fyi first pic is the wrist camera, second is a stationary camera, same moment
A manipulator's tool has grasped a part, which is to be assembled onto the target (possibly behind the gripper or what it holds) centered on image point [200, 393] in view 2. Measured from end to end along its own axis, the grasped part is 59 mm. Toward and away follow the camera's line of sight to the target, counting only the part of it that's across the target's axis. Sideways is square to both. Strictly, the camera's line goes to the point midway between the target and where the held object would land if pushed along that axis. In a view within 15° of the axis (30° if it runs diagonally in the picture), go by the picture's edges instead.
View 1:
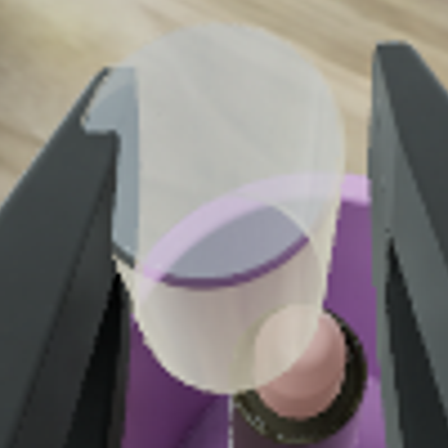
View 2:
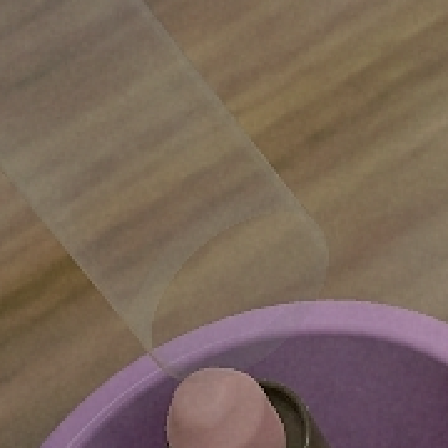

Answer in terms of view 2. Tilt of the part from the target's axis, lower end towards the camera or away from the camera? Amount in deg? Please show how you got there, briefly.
If it were straight, the part would be seen about 40° from end-on
It's seen about 52° from end-on
Its back end leans 52 - 40 = 12° away from the camera, so its lower end points towards the camera
Answer: towards, 12°

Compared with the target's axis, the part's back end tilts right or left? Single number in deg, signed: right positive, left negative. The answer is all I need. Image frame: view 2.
-5

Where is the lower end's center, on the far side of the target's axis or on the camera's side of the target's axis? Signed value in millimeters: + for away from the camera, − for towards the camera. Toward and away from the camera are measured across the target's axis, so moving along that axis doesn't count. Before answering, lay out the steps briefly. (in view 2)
View 2: lower end at [239, 296], target at [200, 393]
View 1: lower end at [231, 291], target at [301, 336]
Let g be the gap along the axis, d the offset away from view 2's camera, and s the offset to the right in view 2
s ≈ 8.0 mm
In view 2 it looks 5.6 mm out along the axis: 0.63 g + 0.77 d - 0.01 s = 5.6
In view 1 it looks 3.2 mm out along the axis: 0.36 g - 0.88 d + 0.32 s = 3.2
Solving: g = 6.6 mm, d = 2.0 mm
Answer: +2.0
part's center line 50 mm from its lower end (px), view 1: [224, 173]
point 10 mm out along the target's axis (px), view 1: [305, 298]
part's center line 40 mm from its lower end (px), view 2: [15, 20]
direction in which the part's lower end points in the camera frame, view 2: [0.45, 0.59, 0.67]
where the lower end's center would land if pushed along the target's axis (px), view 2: [263, 334]
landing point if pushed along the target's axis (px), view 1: [230, 316]
